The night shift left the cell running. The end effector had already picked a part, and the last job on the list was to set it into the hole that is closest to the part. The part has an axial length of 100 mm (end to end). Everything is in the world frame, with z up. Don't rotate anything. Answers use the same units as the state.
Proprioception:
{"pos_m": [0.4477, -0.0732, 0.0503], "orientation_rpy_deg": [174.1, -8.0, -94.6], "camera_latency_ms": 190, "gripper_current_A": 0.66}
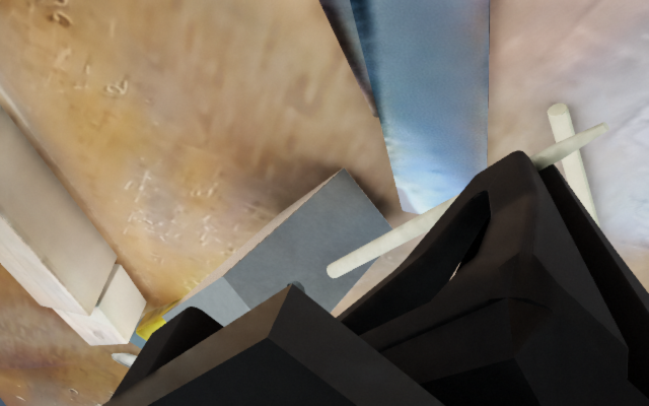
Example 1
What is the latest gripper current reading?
0.66 A
